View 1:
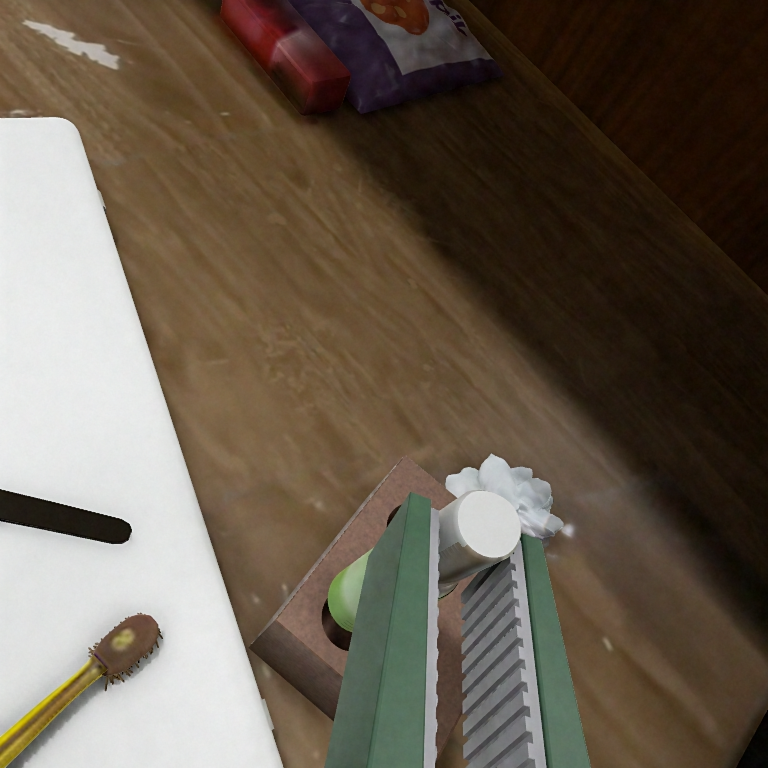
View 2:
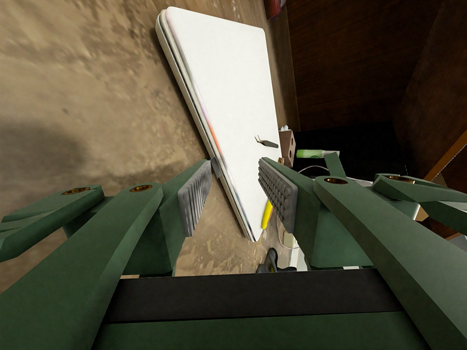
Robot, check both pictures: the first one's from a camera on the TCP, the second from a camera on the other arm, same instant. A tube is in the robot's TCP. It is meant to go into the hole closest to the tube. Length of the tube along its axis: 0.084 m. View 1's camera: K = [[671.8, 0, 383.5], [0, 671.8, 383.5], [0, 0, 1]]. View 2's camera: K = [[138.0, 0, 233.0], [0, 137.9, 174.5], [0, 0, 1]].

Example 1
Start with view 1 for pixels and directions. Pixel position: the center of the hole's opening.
(353, 617)

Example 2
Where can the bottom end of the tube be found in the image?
(357, 600)

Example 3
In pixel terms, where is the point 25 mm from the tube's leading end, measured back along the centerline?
(384, 583)

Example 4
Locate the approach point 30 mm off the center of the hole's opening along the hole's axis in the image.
(385, 594)

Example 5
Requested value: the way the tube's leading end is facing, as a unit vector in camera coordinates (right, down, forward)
[-0.33, 0.44, 0.83]

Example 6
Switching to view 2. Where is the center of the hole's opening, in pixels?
(290, 154)

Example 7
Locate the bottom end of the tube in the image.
(297, 153)

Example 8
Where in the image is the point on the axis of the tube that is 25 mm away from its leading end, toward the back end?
(308, 153)

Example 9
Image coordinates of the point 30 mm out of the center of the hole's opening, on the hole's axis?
(303, 153)

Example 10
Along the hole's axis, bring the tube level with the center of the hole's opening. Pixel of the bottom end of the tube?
(290, 153)

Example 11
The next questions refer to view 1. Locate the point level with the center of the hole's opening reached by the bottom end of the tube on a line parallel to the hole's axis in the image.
(341, 612)

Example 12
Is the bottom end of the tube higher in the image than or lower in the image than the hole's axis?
higher

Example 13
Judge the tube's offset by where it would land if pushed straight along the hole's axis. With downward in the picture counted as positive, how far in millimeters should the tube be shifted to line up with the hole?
+1.1 mm

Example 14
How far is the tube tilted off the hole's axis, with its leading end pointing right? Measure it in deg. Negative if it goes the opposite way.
0.8

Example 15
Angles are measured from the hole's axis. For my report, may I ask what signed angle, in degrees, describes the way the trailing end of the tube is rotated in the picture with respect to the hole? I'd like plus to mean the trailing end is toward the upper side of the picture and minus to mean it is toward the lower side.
-3.7°

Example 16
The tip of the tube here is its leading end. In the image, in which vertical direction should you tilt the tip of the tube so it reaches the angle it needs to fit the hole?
Down

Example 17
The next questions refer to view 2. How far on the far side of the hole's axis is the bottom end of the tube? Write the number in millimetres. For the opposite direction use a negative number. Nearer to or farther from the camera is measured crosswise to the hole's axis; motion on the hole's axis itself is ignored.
-4.3

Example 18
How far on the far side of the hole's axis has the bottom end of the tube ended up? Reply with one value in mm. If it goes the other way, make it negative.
-4.3

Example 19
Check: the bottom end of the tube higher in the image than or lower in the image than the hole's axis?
higher

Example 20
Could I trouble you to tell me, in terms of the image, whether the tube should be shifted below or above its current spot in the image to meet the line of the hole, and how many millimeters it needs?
Below, 0.8 mm
